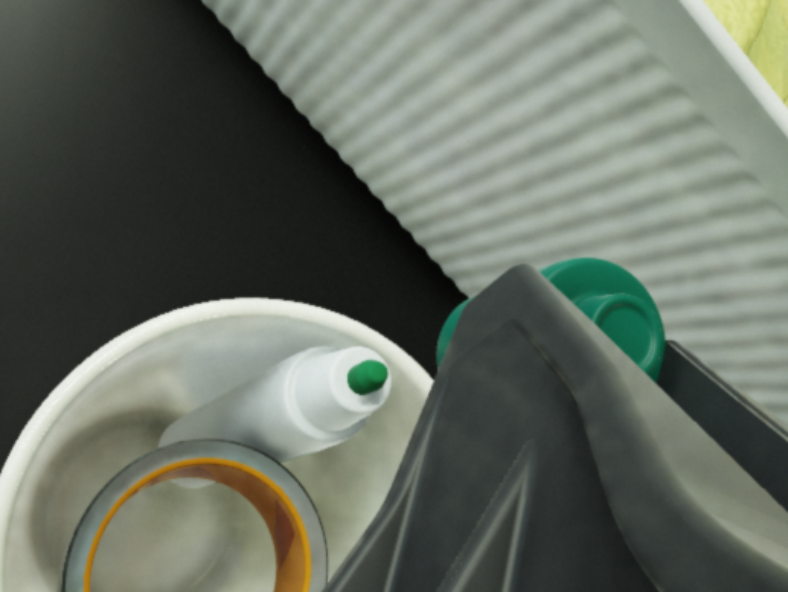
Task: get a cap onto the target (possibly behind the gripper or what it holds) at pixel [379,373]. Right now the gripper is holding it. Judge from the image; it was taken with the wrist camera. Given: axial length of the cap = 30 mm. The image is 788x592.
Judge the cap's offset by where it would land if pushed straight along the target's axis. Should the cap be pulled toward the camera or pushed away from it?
pulled

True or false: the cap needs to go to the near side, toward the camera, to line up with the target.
True

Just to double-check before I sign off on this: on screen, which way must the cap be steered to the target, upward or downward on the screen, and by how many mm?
Upward, 1 mm

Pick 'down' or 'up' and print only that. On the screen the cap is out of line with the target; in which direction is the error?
down

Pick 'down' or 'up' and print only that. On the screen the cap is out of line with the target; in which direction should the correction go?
up
